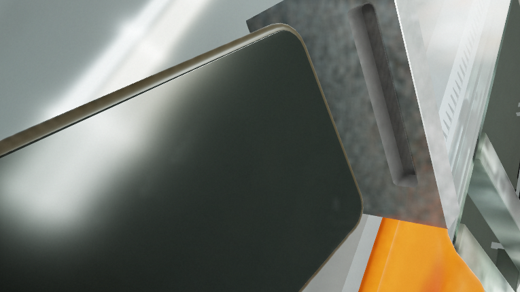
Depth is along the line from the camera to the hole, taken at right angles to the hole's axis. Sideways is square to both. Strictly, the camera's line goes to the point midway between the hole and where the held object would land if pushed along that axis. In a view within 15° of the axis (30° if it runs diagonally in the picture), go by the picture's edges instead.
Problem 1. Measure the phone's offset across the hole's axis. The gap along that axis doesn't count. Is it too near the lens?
No

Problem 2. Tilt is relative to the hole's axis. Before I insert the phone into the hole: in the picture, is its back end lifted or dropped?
Dropped

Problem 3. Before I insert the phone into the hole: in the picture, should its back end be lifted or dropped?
Lifted

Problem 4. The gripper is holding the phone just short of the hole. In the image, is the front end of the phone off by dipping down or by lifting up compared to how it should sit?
up

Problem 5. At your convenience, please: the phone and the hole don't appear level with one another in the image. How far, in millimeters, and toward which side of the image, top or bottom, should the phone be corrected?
Toward the bottom, 5.9 mm

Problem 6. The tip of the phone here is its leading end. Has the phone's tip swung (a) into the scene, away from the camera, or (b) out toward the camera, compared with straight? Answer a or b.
b

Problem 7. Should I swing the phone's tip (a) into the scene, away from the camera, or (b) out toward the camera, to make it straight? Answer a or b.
a
